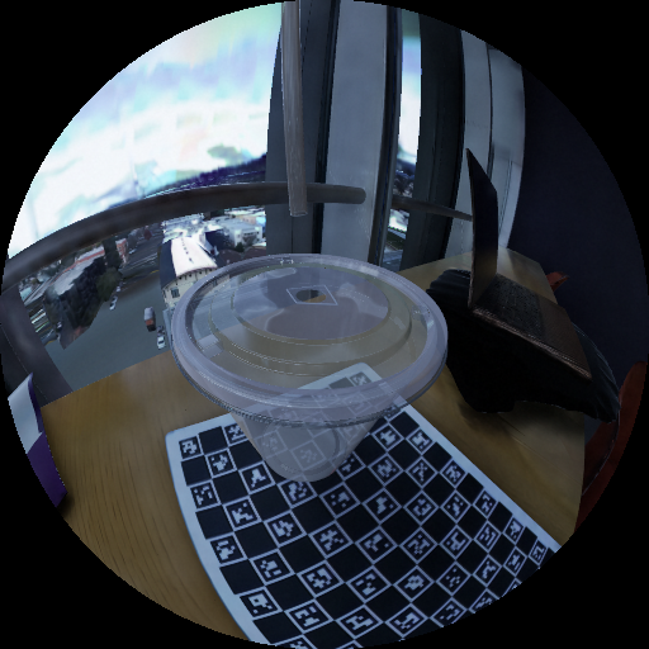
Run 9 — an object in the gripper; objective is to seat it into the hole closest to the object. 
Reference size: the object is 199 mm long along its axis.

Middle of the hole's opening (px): [315, 293]
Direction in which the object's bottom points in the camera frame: [0.02, 0.73, 0.68]
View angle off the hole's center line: 64°
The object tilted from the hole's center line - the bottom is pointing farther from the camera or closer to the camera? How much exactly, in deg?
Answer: Farther, 8°
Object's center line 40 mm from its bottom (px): [292, 100]
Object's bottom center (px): [299, 214]
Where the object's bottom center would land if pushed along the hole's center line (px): [297, 287]
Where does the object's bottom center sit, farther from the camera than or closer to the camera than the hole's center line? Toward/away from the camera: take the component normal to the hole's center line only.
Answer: Farther
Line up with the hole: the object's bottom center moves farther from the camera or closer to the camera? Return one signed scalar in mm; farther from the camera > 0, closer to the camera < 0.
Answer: -5.6
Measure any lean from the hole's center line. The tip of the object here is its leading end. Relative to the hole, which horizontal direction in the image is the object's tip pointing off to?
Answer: Right
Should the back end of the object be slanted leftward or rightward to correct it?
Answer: It should be slanted rightward.
